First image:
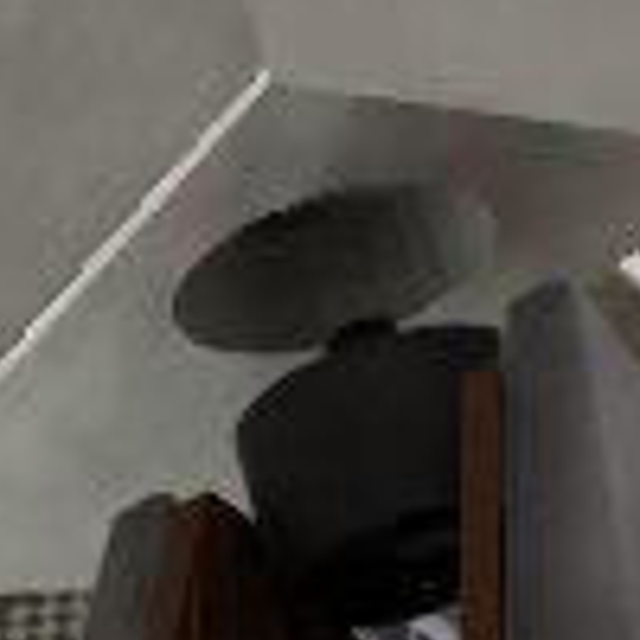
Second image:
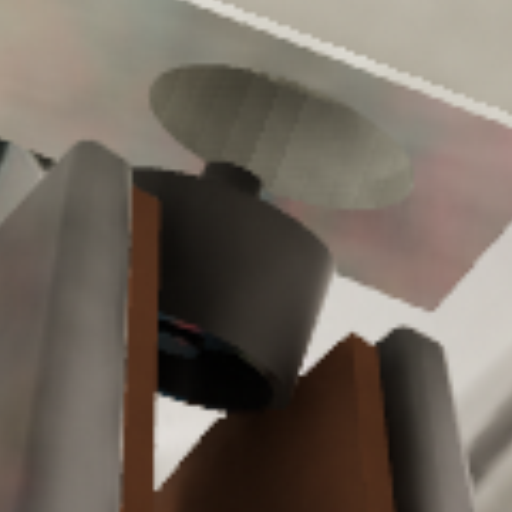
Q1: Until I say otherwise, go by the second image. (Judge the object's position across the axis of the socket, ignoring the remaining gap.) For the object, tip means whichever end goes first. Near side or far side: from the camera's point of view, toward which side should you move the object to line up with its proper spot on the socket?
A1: Near side
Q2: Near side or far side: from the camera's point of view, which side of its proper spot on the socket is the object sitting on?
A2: Far side
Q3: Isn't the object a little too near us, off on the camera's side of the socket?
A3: No
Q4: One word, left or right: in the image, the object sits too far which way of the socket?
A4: left
